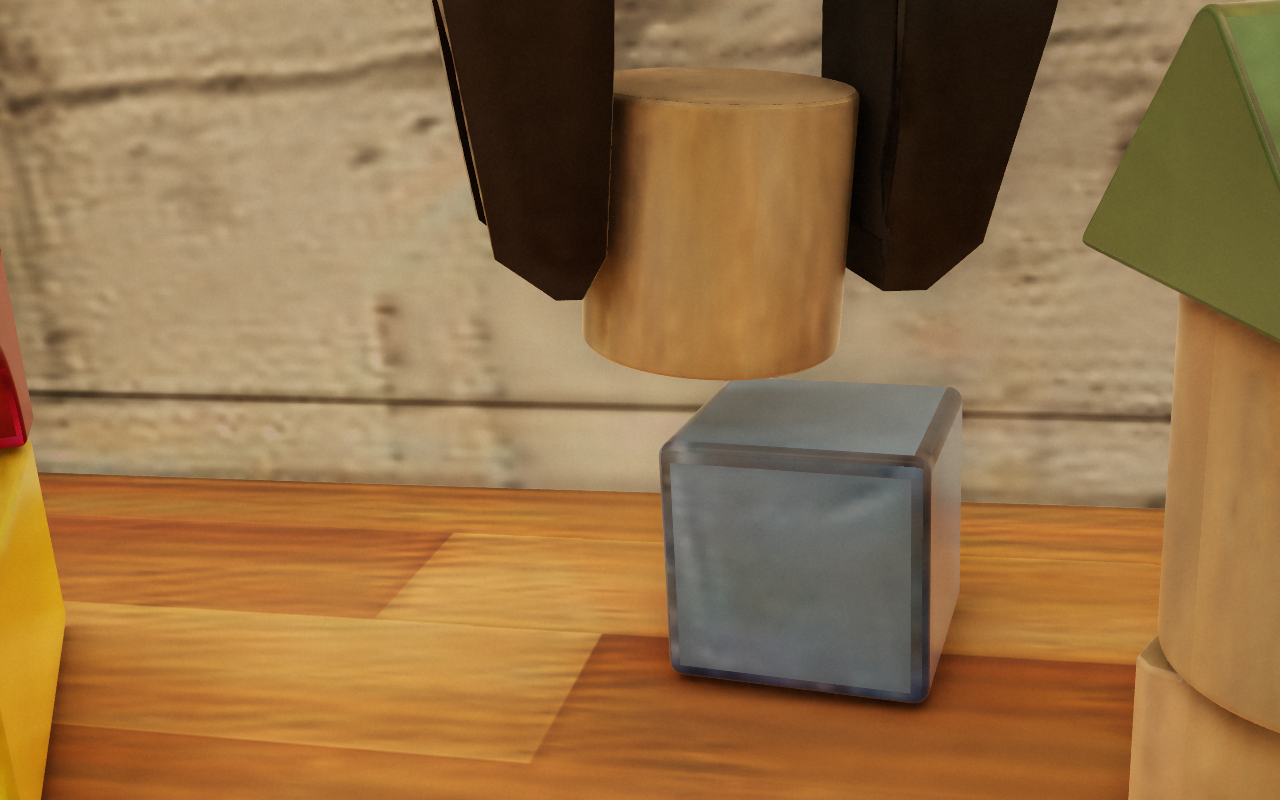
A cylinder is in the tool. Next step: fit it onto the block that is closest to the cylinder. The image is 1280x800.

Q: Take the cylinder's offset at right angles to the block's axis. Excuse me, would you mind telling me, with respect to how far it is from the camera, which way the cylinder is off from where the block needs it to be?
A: Too near the camera
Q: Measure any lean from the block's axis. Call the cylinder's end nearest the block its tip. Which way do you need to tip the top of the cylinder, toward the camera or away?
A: away
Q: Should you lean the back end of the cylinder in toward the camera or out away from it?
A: away
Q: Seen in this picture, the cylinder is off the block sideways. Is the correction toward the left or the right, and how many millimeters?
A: Toward the right, 12 mm
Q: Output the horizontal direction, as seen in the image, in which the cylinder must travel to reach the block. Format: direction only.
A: right
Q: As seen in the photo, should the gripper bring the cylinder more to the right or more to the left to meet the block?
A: It should bring it more to the right.
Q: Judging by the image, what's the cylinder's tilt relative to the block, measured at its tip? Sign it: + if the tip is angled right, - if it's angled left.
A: -5°
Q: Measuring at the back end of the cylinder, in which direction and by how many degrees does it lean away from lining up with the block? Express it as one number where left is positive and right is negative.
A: -5°
